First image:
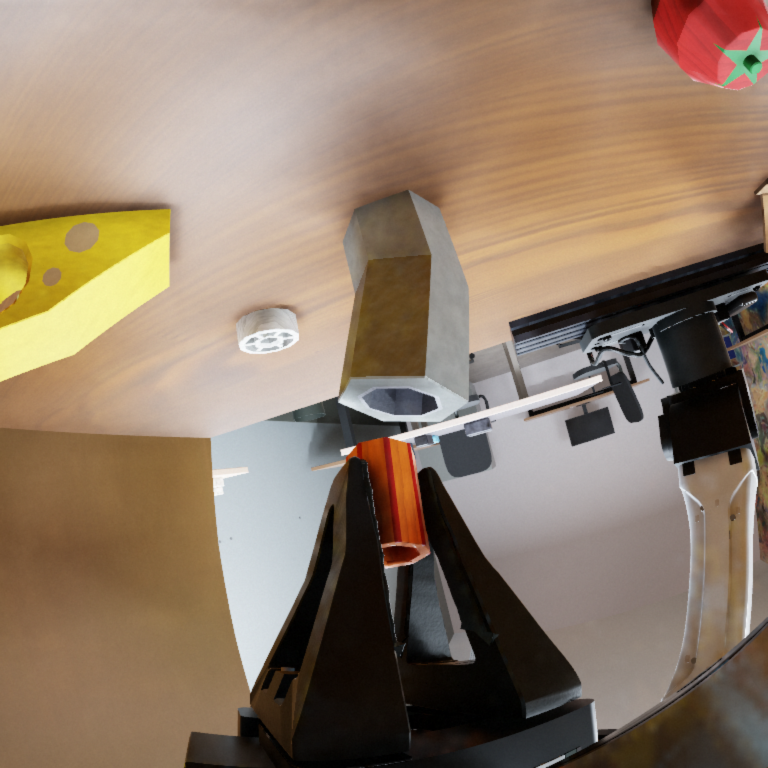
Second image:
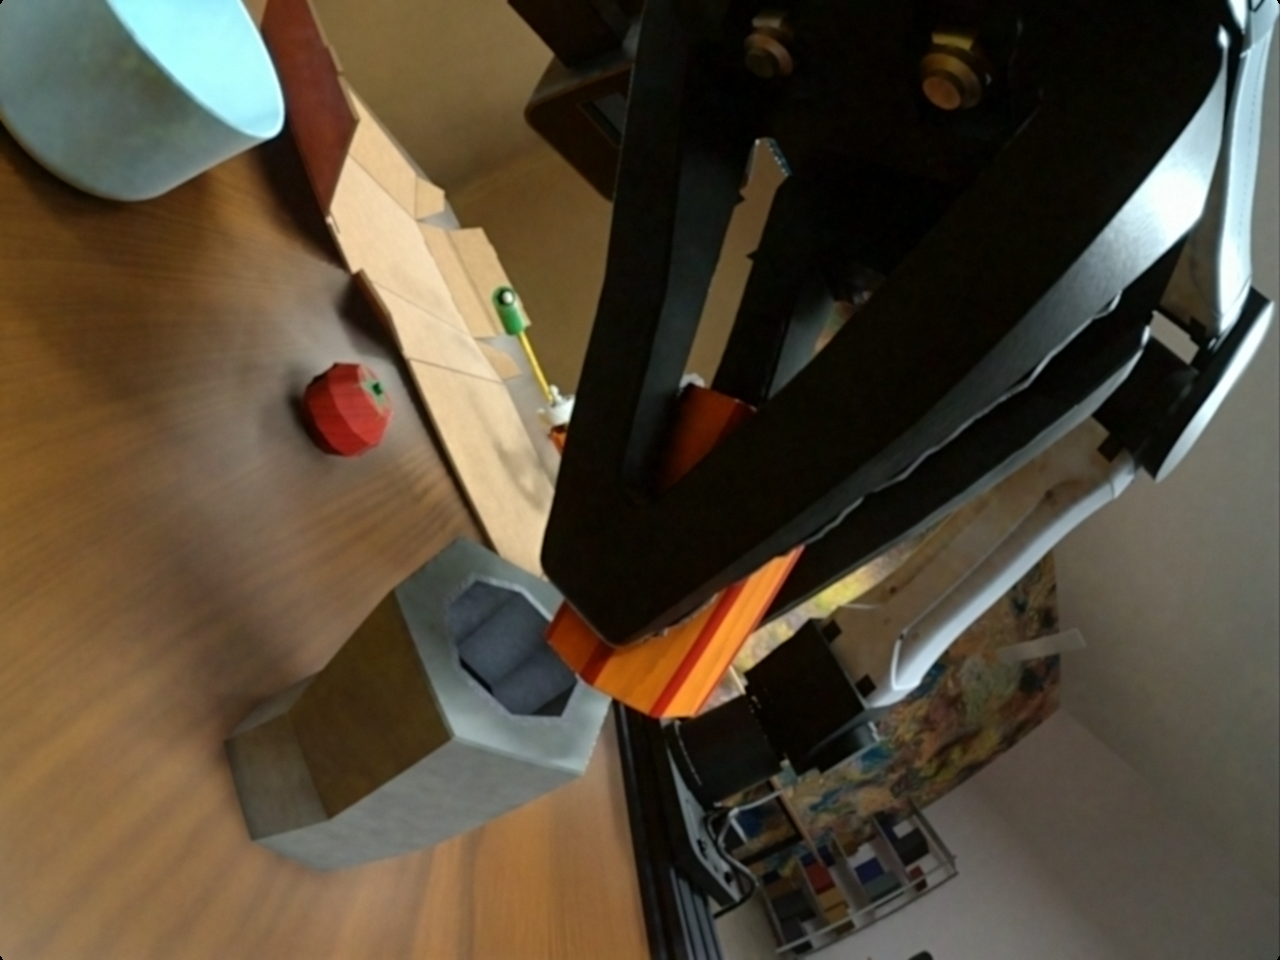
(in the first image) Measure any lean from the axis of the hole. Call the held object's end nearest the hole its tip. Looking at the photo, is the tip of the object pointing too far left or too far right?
It's pointing too far left.

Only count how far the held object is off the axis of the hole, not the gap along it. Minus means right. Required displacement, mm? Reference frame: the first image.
-4.5 mm

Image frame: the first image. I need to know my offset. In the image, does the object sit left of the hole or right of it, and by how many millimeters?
Left of it, 4.5 mm

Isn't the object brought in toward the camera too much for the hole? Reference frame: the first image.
No

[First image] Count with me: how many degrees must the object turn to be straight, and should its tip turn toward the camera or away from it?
21 degrees, toward the camera.

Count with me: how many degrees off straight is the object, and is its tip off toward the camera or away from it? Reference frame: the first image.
21 degrees, away from the camera.
